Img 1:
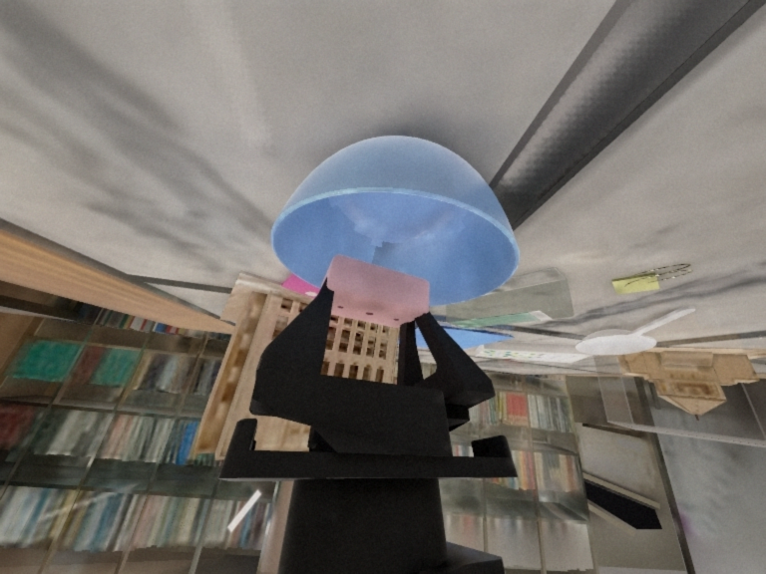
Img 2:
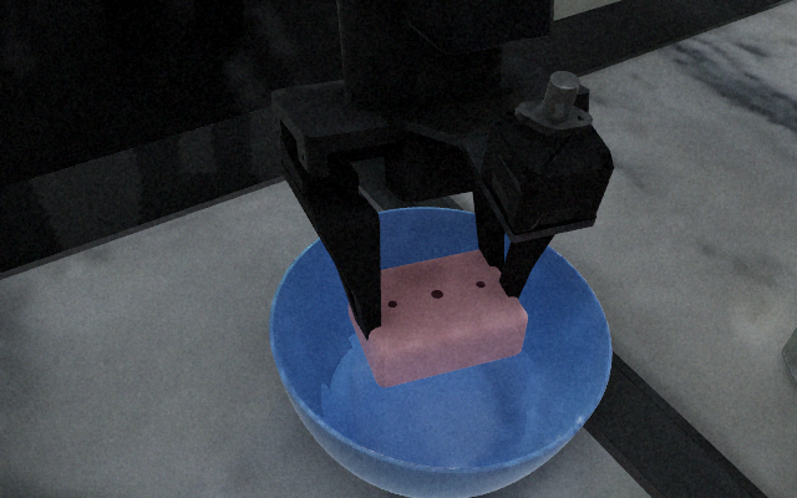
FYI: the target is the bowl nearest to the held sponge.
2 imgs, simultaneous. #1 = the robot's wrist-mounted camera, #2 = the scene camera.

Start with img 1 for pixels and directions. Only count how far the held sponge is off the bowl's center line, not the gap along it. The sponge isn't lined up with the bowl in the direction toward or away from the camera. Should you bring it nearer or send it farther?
Nearer
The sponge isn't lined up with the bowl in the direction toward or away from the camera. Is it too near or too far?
Too far
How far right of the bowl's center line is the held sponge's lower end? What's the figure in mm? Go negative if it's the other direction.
-10.6
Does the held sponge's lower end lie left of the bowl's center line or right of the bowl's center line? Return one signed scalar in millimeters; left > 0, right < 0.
+10.6
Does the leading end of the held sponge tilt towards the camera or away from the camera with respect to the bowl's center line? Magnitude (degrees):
away, 4°
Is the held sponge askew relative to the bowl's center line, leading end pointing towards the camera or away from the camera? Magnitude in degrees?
away, 4°
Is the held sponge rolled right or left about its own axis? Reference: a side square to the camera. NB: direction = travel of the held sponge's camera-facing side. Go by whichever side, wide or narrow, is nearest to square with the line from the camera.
right
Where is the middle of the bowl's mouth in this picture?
(390, 273)
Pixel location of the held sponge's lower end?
(373, 279)
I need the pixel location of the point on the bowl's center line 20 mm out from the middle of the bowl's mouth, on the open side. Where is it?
(387, 301)
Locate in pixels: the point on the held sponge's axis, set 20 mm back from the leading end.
(370, 307)
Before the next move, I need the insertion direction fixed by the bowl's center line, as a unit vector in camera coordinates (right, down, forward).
[0.10, -0.93, 0.36]
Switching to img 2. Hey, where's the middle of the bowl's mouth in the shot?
(441, 319)
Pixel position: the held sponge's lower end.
(433, 335)
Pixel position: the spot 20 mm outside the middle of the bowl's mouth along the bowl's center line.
(446, 288)
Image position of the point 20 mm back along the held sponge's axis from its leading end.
(436, 302)
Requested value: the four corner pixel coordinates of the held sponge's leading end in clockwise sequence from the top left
(348, 315), (479, 286), (521, 356), (379, 391)
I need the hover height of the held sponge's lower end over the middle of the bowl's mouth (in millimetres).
3.2 mm
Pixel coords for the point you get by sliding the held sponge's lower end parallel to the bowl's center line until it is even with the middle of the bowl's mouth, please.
(432, 340)
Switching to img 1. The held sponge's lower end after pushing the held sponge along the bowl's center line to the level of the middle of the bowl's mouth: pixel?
(374, 275)
